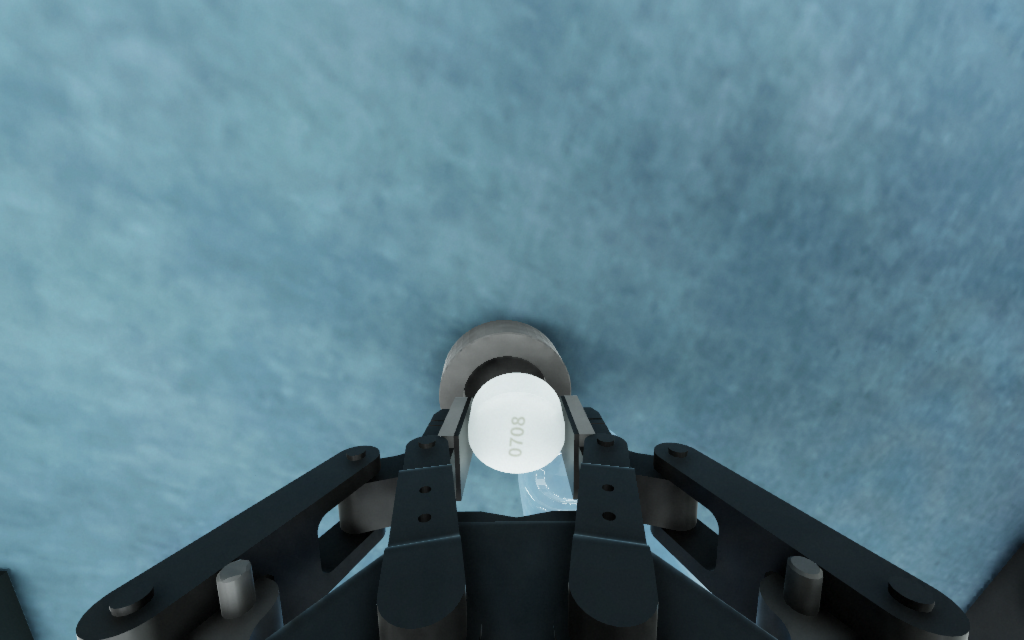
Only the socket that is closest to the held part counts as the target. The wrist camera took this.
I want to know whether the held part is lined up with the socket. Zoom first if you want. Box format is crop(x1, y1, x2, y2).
crop(420, 290, 590, 460)
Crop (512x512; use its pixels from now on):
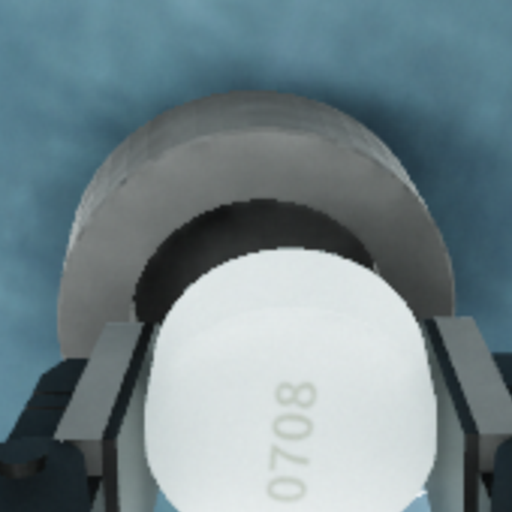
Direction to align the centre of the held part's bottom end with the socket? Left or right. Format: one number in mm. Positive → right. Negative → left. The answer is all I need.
-3
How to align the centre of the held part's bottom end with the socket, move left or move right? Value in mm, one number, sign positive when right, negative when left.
-3
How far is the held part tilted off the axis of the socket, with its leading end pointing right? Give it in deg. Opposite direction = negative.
6
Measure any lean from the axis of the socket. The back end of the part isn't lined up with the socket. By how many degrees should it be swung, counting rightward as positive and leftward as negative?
+6°
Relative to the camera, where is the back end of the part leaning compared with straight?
Away from the camera
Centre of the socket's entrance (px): [259, 319]
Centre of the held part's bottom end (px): [289, 362]
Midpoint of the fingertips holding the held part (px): [290, 407]
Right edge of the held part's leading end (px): [423, 345]
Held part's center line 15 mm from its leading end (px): [291, 435]
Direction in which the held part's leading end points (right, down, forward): [0.00, -0.37, 0.93]
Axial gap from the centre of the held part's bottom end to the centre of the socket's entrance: 13 mm
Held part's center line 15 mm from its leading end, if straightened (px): [302, 423]
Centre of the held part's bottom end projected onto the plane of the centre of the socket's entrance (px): [280, 317]
